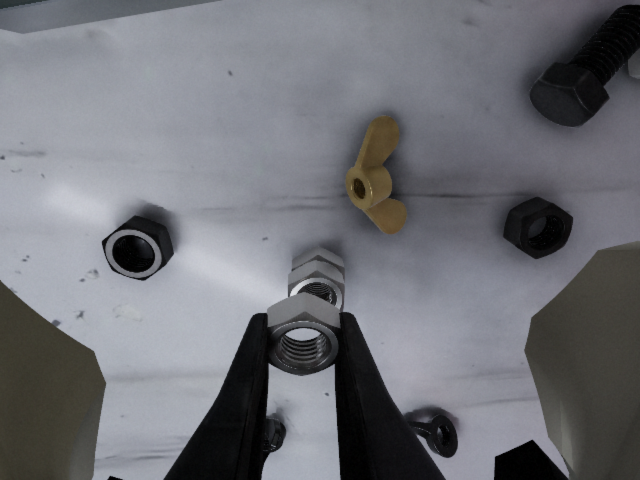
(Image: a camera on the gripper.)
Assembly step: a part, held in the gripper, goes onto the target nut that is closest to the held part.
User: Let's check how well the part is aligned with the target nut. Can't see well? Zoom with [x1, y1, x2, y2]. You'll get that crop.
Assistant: [210, 210, 420, 420]
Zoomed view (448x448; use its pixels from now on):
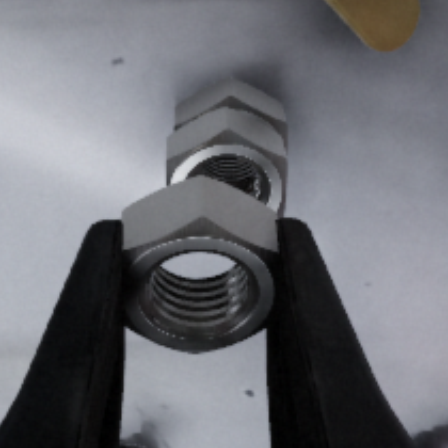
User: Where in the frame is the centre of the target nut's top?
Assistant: (225, 193)
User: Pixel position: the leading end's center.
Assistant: (197, 239)
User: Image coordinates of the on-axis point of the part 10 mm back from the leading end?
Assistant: (198, 285)
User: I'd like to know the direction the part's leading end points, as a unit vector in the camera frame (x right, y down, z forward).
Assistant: [-0.05, -0.47, 0.88]
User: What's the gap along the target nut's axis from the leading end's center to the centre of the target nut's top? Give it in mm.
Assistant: 26 mm
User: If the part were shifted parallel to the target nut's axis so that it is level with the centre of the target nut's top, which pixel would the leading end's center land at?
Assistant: (195, 155)
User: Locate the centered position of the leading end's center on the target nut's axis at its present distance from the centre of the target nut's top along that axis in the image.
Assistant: (233, 281)
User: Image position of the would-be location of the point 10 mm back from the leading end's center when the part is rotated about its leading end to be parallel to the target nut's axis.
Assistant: (199, 280)
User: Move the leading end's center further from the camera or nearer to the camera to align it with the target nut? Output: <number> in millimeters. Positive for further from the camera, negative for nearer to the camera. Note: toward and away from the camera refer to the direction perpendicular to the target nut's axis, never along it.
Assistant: 9
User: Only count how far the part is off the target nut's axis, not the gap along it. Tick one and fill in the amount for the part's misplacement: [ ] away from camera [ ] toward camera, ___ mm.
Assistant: Toward camera, 9 mm
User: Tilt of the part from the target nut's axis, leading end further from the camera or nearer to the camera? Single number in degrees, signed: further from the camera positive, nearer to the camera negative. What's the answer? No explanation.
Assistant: -6
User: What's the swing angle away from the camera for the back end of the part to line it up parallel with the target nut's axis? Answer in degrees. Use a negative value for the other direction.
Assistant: -6
